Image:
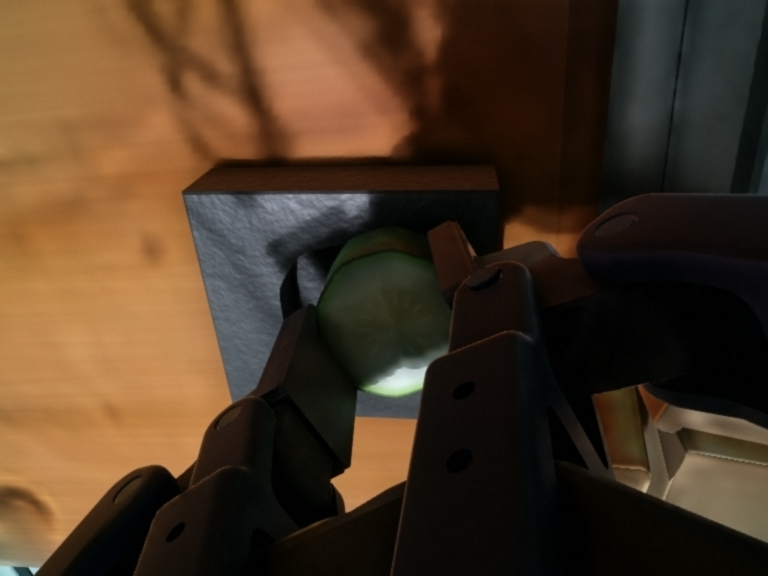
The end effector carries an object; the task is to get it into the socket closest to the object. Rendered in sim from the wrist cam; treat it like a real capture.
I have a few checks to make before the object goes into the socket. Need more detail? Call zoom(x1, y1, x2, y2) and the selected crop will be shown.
zoom(180, 70, 580, 470)
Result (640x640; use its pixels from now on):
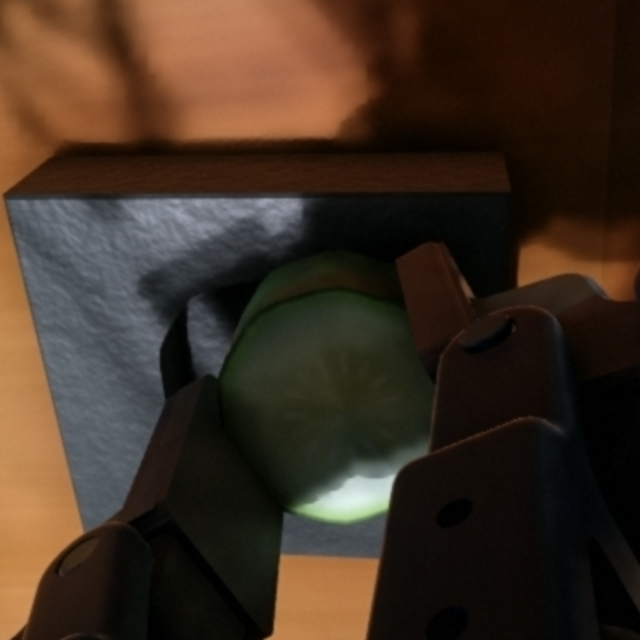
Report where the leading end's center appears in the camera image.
(344, 359)
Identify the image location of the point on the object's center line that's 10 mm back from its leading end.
(343, 383)
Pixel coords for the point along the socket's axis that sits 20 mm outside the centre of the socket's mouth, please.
(248, 454)
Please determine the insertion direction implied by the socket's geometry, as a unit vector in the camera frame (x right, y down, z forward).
[0.11, -0.49, 0.86]
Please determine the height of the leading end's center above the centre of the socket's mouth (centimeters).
0.67
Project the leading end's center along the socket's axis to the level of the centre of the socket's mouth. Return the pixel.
(347, 339)
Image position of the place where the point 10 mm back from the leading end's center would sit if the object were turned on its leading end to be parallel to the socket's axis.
(337, 393)
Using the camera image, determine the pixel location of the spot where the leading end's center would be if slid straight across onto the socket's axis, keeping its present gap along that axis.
(263, 406)
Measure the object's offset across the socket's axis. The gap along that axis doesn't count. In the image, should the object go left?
Yes
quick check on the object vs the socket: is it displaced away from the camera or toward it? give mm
toward the camera, 12.7 mm
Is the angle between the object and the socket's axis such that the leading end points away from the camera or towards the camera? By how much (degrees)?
10 deg away
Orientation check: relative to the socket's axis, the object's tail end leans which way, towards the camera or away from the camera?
Towards
